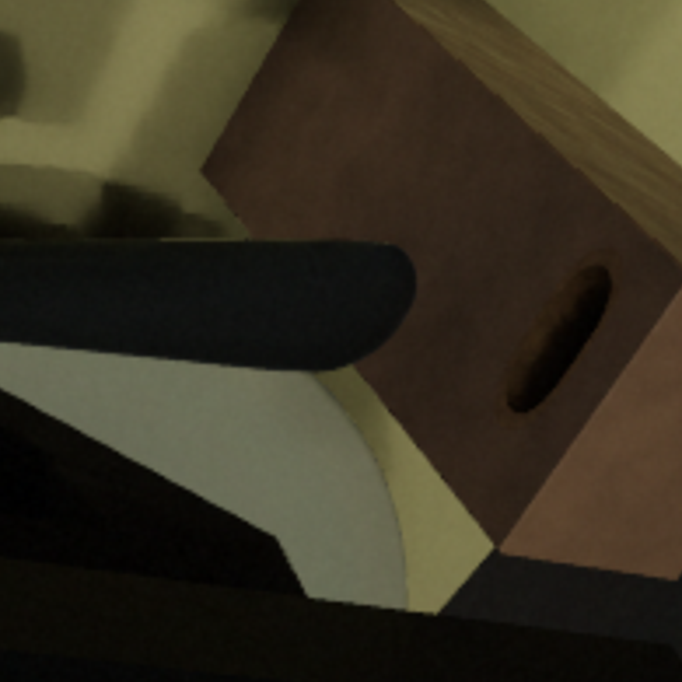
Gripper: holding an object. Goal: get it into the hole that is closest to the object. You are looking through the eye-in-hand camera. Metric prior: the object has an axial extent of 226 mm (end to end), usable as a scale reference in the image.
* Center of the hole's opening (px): [557, 339]
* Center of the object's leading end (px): [406, 310]
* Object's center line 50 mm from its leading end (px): [109, 299]
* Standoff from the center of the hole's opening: 25.0 mm
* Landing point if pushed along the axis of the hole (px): [536, 340]
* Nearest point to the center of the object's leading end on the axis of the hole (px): [426, 308]

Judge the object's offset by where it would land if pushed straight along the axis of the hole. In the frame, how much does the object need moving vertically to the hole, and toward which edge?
0.8 mm, toward the top edge

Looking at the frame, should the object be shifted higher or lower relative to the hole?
Higher

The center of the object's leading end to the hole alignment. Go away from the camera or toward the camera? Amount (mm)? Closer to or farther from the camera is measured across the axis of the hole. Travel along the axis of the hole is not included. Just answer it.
Toward, 3.6 mm

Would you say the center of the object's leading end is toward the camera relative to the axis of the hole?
No

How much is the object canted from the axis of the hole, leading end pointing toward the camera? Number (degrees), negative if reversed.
-4

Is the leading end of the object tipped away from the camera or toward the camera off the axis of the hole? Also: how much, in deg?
Away, 4°

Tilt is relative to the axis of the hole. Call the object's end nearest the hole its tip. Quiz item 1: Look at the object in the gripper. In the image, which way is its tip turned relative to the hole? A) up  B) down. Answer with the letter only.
A

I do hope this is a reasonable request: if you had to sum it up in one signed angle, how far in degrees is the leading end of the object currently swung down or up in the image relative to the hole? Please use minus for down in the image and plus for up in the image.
+8°
